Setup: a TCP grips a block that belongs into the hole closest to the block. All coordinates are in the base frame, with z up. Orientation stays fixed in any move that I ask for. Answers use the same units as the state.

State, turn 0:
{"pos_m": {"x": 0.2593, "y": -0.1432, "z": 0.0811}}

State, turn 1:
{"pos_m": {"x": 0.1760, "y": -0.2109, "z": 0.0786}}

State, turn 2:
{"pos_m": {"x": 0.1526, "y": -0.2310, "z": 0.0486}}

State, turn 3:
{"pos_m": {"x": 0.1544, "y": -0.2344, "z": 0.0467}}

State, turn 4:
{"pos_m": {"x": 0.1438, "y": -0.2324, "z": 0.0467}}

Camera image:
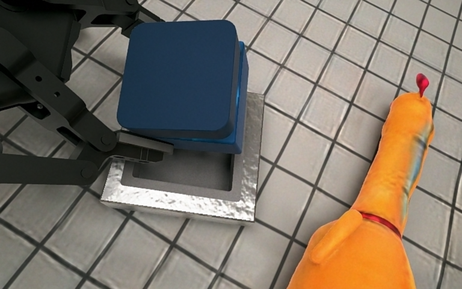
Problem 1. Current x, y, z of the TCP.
{"x": 0.1438, "y": -0.2324, "z": 0.0467}
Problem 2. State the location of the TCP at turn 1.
{"x": 0.1760, "y": -0.2109, "z": 0.0786}
